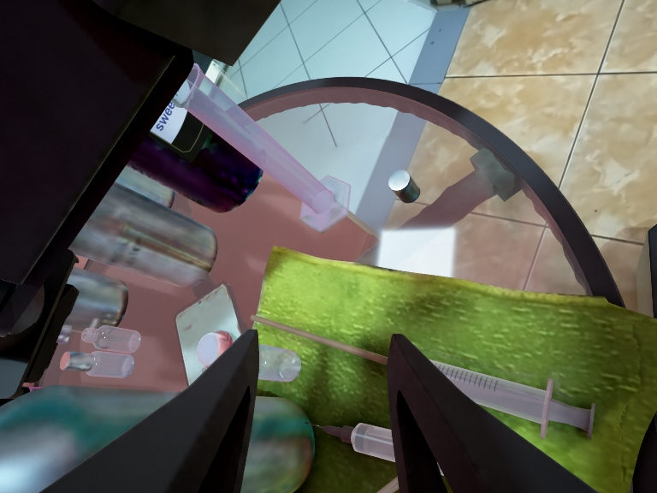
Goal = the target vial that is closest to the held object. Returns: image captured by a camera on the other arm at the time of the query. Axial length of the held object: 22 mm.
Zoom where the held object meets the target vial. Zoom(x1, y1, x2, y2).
zoom(30, 280, 130, 380)
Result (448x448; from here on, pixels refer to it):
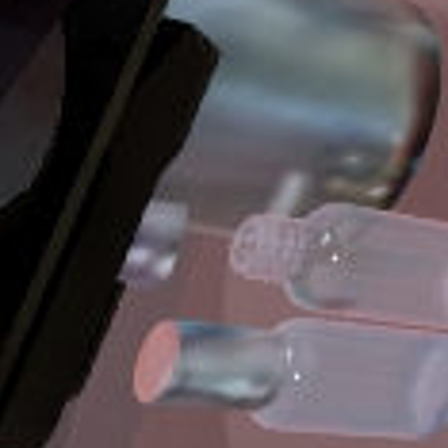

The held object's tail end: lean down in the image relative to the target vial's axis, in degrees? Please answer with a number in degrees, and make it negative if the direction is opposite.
2

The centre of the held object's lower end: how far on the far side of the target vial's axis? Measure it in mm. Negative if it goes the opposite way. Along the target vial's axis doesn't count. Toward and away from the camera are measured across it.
-6

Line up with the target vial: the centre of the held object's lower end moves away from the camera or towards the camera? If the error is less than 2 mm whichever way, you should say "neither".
Away

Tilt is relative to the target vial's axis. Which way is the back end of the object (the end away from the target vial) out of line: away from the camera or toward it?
Away from the camera

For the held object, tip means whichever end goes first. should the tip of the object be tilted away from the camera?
yes

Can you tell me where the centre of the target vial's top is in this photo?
(247, 243)

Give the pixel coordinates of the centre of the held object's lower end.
(174, 247)

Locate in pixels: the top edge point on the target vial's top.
(256, 214)

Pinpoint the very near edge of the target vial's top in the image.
(262, 246)

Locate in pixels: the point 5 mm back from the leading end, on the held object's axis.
(145, 243)

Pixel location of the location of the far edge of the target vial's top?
(232, 241)

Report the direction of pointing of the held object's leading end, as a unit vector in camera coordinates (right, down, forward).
[0.78, 0.27, 0.56]

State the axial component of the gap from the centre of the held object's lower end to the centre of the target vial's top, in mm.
17 mm

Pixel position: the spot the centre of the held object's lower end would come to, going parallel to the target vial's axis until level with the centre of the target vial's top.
(257, 259)

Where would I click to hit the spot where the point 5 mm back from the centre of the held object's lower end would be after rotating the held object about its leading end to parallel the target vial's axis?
(148, 243)
